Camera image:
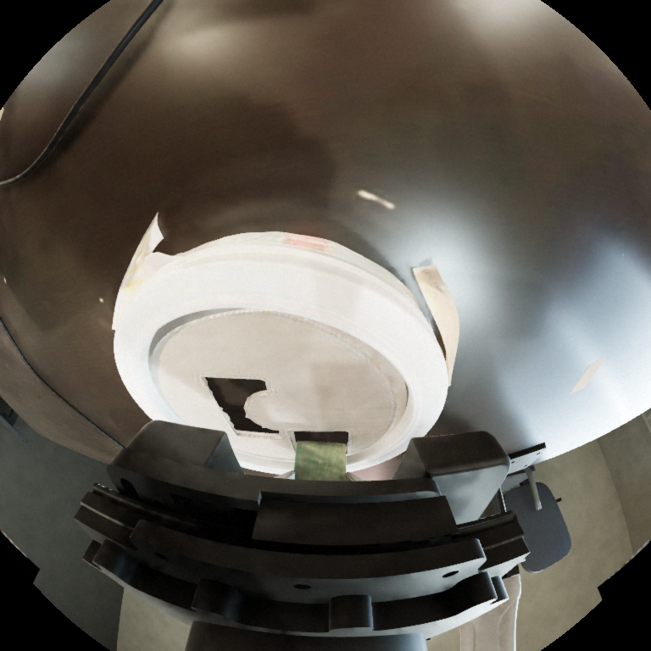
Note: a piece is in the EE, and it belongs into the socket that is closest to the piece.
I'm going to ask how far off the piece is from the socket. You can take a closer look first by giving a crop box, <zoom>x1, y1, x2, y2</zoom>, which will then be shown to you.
<zoom>260, 380, 390, 510</zoom>
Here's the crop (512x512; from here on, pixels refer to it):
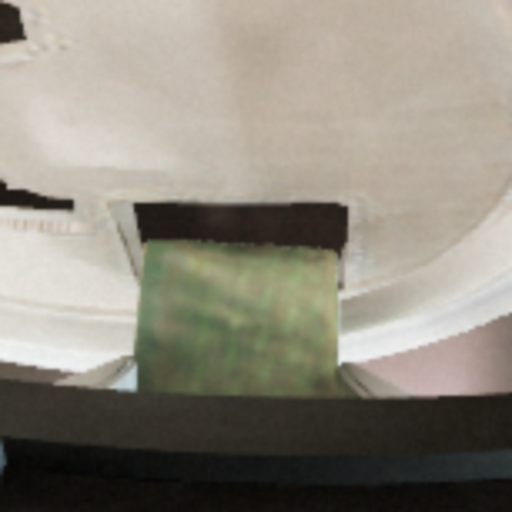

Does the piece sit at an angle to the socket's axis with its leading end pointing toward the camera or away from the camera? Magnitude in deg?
0°

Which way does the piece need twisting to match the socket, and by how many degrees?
Counterclockwise, 7°

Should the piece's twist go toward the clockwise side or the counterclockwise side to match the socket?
counterclockwise

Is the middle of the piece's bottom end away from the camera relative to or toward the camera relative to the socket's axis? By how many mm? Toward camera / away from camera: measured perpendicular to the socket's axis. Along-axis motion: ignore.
away, 3.7 mm

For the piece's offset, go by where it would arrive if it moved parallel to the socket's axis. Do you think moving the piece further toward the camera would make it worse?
No
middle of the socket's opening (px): x=235, y=251
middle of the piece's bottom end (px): x=237, y=279
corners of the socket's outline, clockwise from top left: x=105, y=200, x=349, y=201, x=347, y=291, x=139, y=290
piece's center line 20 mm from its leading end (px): x=232, y=390
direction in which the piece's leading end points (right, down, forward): [0.03, -0.63, 0.78]
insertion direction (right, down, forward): [0.03, -0.63, 0.77]
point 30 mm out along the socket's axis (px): x=227, y=422
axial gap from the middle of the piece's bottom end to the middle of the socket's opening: 3.4 mm
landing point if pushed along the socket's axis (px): x=237, y=260
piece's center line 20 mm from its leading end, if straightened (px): x=232, y=390
